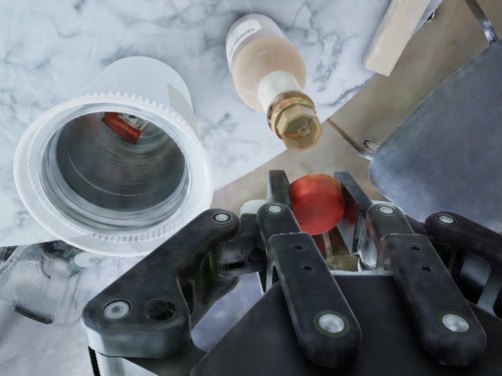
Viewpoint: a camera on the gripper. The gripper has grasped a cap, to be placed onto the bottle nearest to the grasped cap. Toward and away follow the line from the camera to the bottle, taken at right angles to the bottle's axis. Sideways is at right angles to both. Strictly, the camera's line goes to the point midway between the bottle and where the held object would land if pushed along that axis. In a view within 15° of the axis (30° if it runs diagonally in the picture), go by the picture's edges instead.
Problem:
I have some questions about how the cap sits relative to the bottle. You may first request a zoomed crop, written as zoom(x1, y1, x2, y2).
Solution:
zoom(230, 70, 410, 250)
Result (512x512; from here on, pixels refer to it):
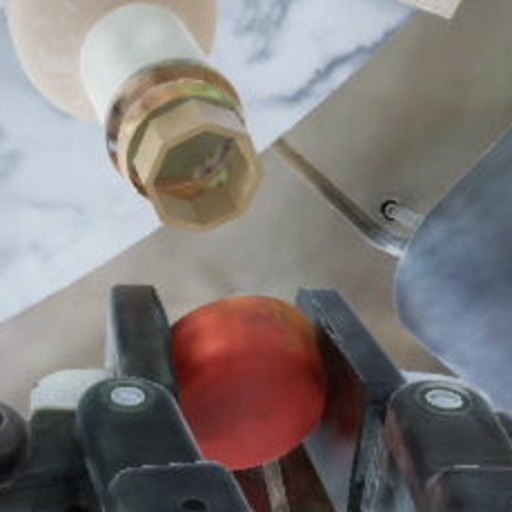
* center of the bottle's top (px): [204, 179]
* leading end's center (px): [231, 357]
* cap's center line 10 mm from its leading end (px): [243, 400]
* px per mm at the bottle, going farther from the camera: 5.0
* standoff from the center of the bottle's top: 31.2 mm
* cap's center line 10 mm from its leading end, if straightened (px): [249, 396]
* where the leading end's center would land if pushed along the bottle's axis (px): [185, 256]

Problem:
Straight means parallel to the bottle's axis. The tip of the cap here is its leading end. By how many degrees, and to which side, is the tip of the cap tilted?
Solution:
6° to the right

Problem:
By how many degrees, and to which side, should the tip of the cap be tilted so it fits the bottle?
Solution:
6° to the left

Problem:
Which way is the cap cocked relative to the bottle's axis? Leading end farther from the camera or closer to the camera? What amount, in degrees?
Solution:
1° closer

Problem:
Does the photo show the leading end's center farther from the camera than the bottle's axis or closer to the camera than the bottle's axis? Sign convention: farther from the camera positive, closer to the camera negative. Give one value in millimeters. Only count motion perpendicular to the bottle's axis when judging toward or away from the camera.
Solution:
+12.3

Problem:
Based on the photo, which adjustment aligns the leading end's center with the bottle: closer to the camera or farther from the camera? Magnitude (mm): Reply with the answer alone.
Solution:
12.3 mm closer
